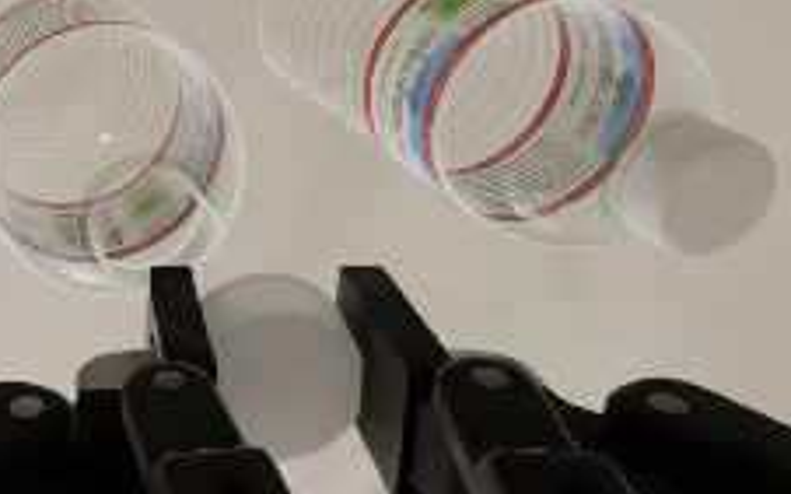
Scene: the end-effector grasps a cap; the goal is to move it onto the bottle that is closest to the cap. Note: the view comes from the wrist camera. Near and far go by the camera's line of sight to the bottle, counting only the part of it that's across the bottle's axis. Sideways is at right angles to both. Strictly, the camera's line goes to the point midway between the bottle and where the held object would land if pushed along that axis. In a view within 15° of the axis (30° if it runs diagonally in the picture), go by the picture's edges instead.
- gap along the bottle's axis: 44 mm
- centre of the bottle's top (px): (146, 221)
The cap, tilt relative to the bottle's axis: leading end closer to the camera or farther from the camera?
farther
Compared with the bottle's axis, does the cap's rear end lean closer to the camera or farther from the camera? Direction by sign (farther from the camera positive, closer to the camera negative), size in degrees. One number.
-11
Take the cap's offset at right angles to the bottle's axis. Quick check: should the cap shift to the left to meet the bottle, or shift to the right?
It should shift to the left.
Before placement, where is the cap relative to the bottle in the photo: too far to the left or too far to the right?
It's too far to the right.
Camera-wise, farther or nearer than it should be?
Farther
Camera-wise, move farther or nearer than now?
Nearer
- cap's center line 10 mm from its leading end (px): (273, 375)
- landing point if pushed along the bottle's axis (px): (185, 238)
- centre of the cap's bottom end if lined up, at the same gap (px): (215, 327)
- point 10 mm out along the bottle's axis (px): (159, 241)
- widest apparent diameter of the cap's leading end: 168 px
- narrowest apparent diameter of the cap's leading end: 145 px
